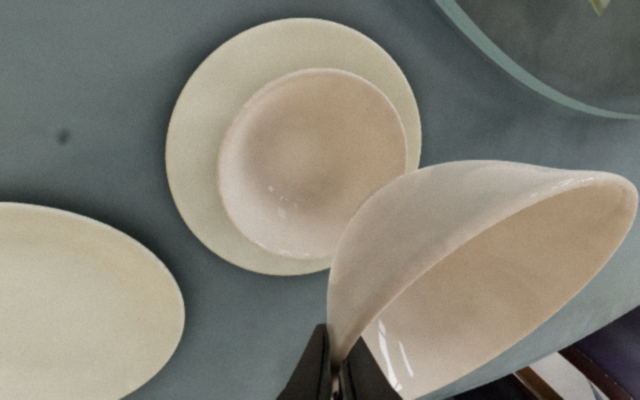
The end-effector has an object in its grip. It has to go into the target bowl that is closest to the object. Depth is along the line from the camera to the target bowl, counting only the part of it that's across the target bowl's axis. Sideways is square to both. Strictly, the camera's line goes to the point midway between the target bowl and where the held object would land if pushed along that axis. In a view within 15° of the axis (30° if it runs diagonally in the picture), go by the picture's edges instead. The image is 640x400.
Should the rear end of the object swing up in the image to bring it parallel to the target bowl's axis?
yes
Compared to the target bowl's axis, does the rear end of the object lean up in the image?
no
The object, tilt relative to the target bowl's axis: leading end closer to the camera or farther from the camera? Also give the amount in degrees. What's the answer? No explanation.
closer, 10.2 deg
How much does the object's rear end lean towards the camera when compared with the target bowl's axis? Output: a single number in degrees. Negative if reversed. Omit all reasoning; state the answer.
-10.2
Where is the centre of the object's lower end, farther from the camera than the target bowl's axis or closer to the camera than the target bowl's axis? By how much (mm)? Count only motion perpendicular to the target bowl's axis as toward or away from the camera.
farther, 22.6 mm
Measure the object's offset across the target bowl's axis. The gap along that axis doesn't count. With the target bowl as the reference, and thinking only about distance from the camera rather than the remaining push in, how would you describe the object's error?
Further from the camera than the target
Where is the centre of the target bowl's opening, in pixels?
(321, 177)
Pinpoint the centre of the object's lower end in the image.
(395, 219)
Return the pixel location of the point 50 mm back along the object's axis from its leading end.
(474, 308)
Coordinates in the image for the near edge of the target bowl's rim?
(246, 110)
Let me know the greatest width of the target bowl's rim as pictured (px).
190 px
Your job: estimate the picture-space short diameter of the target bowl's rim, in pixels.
170 px
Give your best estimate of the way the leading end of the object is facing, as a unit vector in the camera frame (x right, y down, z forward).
[-0.35, -0.57, 0.74]
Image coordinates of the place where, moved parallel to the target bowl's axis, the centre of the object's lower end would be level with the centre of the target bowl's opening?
(357, 187)
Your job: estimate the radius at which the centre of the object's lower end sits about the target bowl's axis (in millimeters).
24.6 mm
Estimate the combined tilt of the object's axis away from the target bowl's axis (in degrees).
12.2 deg
